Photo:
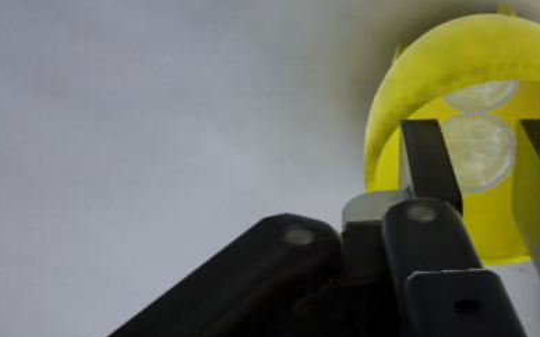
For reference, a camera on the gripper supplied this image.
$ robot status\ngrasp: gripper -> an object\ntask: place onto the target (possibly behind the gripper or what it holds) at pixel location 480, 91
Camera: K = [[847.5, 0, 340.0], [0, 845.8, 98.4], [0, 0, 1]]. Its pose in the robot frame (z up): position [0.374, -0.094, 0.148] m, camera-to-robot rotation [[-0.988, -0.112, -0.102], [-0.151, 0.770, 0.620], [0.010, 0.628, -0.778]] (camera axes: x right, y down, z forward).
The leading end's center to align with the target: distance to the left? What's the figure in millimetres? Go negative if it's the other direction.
-5.0
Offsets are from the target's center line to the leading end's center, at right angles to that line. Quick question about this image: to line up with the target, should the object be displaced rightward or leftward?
It should be displaced rightward.
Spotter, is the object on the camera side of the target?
Yes
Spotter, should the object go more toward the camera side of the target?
No
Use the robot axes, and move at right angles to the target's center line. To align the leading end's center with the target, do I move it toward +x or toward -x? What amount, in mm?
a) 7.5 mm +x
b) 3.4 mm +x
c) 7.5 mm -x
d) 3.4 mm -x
c
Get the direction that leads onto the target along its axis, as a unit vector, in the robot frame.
[0.00, 0.00, -1.00]
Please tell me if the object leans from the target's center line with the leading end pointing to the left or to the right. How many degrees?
left, 2°
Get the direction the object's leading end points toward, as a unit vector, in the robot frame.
[0.02, 0.03, -1.00]
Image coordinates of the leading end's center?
[468, 145]
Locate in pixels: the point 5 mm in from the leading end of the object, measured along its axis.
[472, 161]
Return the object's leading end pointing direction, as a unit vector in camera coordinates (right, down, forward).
[-0.03, -0.61, 0.79]
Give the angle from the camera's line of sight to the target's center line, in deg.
40°
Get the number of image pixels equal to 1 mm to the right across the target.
4.3
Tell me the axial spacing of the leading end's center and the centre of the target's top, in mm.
25.5 mm
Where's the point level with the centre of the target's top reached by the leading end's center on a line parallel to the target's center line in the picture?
[454, 71]
